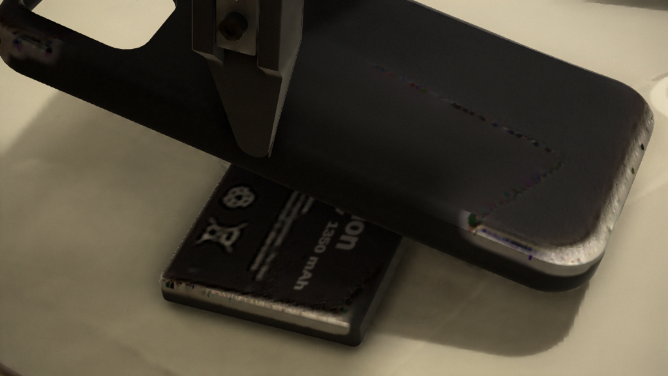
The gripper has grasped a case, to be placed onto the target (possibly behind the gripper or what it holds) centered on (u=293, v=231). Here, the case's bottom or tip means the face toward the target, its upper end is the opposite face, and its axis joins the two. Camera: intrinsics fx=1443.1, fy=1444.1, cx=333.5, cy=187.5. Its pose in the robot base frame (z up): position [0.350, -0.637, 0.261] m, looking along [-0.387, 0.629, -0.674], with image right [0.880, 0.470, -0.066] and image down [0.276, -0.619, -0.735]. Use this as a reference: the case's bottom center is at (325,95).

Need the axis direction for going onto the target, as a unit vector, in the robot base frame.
[0.00, 0.00, -1.00]

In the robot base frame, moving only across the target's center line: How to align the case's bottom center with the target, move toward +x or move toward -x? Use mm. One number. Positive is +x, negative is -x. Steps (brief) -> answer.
Move to the right ≈ -11.5 mm, along [0.84, 0.54, 0.00]
Move further from the camera ≈ -24.3 mm, along [-0.54, 0.84, 0.00]
x: -11.5 × 0.84 + -24.3 × -0.54 = 3.5 mm
Final answer: 3.5

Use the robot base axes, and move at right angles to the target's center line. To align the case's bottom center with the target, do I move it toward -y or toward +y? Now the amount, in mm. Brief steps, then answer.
Move to the right ≈ -11.5 mm, along [0.84, 0.54, 0.00]
Move further from the camera ≈ -24.3 mm, along [-0.54, 0.84, 0.00]
y: -11.5 × 0.54 + -24.3 × 0.84 = -26.6 mm
Final answer: -y, 26.6 mm

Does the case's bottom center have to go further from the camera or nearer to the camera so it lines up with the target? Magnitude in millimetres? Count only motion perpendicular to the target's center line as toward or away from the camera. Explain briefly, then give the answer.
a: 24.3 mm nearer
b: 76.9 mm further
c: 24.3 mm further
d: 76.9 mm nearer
Bottom at (325,95), target at (293,231)
Gap along the axis ≈ 22.9 mm
Pushed straight on, it lands at (331,163)
Its miss has a component of 63.8 px further from the camera
Scale that way ≈ 2.63 px/mm
Offset = 63.8 / 2.63 = 24.3 mm
Final answer: a

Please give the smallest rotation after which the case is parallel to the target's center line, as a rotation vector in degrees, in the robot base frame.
[5, -14, 0]

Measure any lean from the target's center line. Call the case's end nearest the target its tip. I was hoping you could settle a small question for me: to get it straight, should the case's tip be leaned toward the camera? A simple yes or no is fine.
Yes

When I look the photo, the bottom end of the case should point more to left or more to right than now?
right

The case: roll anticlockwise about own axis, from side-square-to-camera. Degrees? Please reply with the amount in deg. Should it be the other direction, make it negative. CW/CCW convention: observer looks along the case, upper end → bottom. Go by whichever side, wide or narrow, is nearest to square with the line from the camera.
-12

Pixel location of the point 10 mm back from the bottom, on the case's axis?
(333,66)

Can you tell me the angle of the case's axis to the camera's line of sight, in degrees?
50 degrees

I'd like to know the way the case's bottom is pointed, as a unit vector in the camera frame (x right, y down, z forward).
[-0.19, 0.69, 0.69]

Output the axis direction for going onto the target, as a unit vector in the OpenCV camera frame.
[0.07, 0.74, 0.67]
